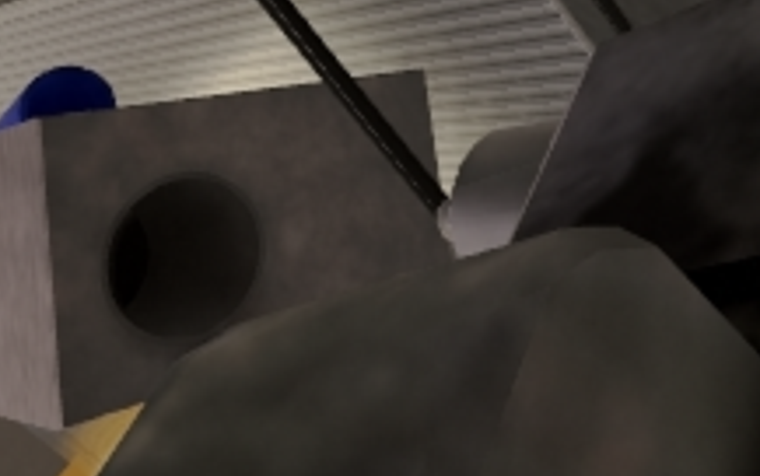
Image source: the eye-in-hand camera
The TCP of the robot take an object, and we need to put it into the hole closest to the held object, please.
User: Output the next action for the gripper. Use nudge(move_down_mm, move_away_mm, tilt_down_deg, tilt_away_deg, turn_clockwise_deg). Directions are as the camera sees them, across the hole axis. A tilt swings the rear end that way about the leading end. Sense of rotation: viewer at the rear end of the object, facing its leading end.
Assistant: nudge(1.6, 0.8, 0, -3, 0)
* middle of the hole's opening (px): [187, 256]
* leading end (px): [445, 219]

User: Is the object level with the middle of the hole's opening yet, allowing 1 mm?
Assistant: no
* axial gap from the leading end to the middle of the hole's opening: 50 mm
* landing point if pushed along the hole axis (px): [181, 241]
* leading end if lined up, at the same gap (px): [454, 240]
